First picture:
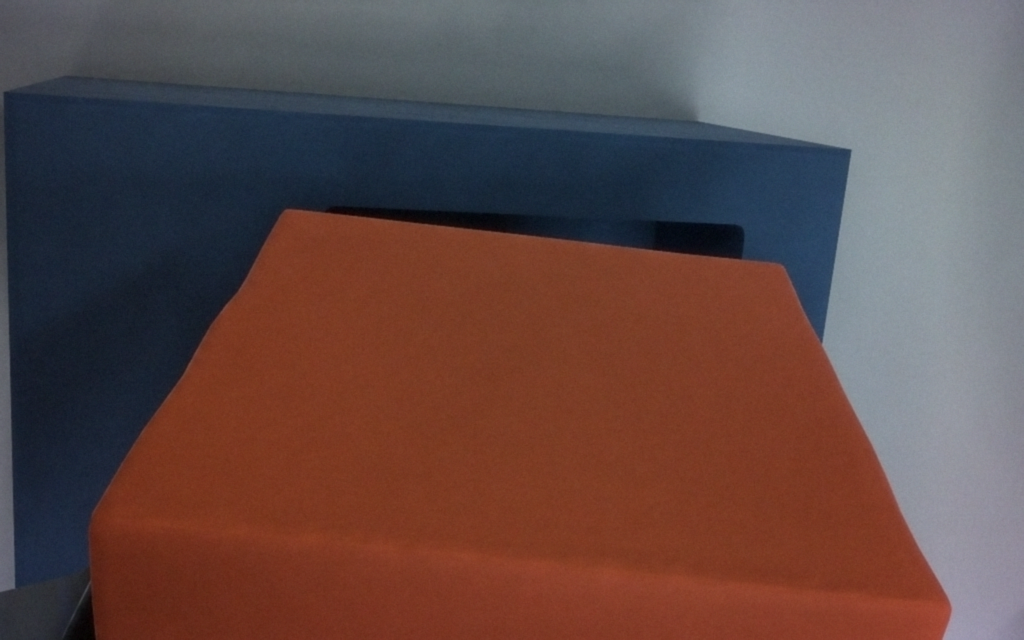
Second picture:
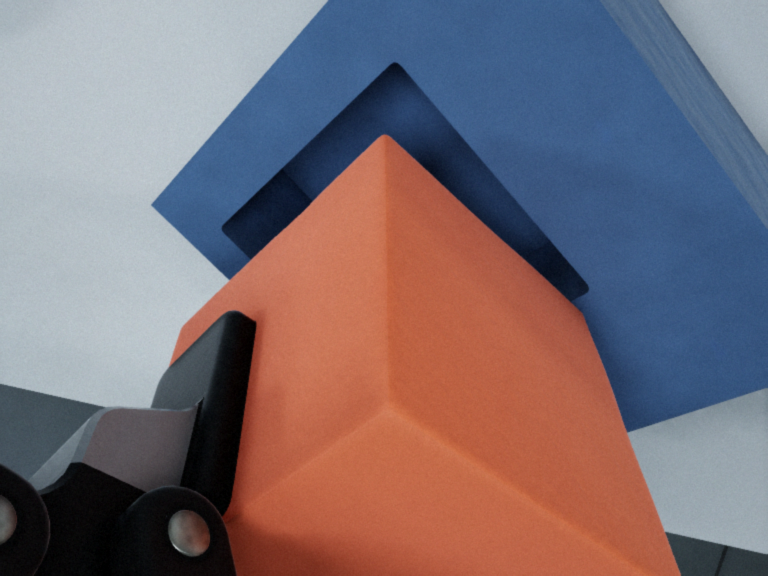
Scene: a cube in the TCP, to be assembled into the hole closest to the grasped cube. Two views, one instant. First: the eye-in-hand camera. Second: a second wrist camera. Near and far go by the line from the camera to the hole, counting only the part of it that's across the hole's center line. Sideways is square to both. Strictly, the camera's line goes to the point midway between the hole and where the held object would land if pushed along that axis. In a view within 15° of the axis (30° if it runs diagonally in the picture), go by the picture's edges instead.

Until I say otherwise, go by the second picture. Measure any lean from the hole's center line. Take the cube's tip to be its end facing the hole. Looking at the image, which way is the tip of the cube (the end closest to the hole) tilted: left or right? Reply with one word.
left
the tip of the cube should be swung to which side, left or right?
right
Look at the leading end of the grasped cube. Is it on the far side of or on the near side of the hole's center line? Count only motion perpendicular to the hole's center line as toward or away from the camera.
far side
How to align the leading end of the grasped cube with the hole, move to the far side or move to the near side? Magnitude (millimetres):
5 mm to the near side
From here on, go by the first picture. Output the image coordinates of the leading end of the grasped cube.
(507, 453)
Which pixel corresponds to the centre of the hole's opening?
(526, 434)
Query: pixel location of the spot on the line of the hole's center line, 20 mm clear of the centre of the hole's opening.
(567, 488)
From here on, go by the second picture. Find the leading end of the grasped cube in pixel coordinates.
(382, 319)
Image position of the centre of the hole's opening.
(390, 256)
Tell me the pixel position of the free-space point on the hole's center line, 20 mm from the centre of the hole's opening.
(358, 310)
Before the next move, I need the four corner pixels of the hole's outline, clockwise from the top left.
(219, 228), (395, 59), (592, 290), (386, 392)
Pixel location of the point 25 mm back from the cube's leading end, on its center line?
(384, 409)
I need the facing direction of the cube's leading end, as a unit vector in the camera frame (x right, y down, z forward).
[-0.02, -0.62, 0.79]
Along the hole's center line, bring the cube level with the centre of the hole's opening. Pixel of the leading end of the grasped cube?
(402, 282)
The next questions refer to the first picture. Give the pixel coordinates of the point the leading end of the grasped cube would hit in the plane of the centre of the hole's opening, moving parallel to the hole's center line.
(483, 418)
